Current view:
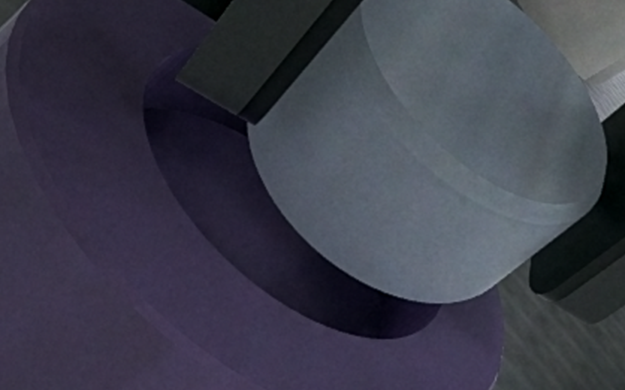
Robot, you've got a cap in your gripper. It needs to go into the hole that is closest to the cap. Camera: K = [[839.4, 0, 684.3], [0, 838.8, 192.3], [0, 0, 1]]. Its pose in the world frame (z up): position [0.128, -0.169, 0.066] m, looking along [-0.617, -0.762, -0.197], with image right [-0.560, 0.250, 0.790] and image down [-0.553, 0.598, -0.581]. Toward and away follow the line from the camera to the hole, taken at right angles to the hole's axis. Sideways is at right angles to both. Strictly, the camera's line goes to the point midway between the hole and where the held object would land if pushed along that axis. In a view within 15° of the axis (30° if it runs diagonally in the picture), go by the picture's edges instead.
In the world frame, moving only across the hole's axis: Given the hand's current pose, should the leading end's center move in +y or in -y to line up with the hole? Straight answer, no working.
+y
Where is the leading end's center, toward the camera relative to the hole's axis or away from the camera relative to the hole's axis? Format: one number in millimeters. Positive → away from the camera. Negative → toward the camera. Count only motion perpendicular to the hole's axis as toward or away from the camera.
5.2
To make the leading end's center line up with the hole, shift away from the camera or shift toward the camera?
toward
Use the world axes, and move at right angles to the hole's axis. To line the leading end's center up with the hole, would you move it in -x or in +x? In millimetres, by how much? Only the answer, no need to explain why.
+x, 5.5 mm
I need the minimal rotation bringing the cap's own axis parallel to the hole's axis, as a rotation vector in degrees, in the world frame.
[11, -9, 0]
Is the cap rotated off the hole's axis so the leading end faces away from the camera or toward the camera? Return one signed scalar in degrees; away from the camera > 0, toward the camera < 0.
14
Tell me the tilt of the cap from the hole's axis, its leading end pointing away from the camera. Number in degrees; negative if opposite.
14
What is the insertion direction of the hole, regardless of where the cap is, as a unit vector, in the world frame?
[0.00, 0.00, -1.00]
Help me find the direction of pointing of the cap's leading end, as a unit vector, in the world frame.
[-0.15, -0.19, -0.97]
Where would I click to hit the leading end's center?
(397, 171)
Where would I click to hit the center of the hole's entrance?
(316, 189)
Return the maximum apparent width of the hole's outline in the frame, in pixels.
375 px
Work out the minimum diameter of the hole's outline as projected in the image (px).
188 px
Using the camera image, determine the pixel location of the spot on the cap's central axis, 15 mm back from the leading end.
(486, 87)
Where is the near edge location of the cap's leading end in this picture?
(312, 248)
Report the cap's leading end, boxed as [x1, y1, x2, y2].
[246, 50, 515, 303]
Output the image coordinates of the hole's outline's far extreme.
(377, 143)
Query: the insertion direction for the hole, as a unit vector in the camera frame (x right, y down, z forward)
[-0.79, 0.58, 0.20]
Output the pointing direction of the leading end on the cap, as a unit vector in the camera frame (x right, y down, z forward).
[-0.73, 0.53, 0.43]
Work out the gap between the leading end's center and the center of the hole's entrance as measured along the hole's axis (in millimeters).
5.2 mm
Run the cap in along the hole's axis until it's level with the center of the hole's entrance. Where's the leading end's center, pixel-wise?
(361, 200)
